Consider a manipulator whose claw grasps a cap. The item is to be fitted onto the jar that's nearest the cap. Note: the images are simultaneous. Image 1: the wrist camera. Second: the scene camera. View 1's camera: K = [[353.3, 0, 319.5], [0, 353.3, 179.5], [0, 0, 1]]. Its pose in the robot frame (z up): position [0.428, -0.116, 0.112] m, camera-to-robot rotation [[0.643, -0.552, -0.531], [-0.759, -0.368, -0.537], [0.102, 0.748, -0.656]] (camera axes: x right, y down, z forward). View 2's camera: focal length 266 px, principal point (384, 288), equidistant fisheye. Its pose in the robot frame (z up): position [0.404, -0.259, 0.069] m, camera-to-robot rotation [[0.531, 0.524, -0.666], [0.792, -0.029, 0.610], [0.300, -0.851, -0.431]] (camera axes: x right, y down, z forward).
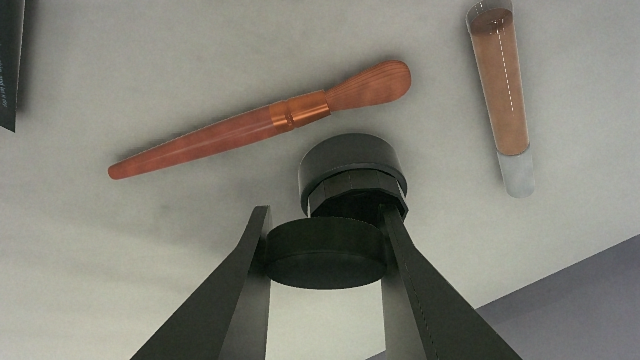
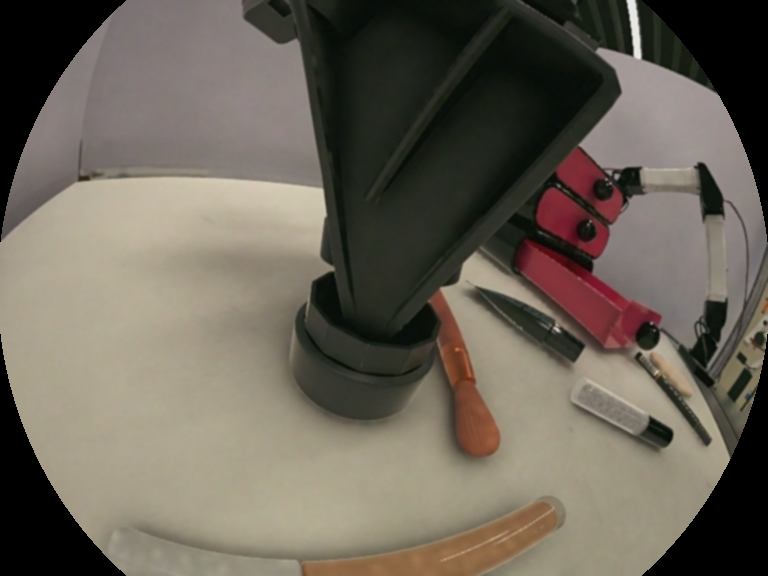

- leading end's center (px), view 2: (390, 263)
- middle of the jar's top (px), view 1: (358, 219)
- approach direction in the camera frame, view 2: [-0.30, 0.85, 0.43]
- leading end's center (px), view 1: (325, 241)
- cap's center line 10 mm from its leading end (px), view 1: (325, 266)
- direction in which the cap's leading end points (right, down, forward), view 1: [0.00, -0.85, 0.53]
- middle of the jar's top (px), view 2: (378, 302)
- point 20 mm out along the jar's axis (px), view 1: (367, 263)
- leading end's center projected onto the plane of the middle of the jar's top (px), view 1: (323, 225)
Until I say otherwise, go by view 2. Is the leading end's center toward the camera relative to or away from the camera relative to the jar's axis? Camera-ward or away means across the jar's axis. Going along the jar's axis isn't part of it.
away
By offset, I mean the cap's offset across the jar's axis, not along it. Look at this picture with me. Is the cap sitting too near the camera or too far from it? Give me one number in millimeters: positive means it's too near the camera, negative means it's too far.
-14.8 mm
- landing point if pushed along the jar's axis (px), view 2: (383, 282)
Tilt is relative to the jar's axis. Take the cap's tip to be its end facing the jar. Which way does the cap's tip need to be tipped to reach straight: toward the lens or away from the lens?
Away from the lens, by 7°.
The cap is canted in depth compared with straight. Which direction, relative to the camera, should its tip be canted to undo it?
Away from the camera
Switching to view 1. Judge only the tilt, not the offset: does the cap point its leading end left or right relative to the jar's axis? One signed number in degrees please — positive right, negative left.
7
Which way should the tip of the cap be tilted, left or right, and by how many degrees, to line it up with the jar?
Left, 7 degrees
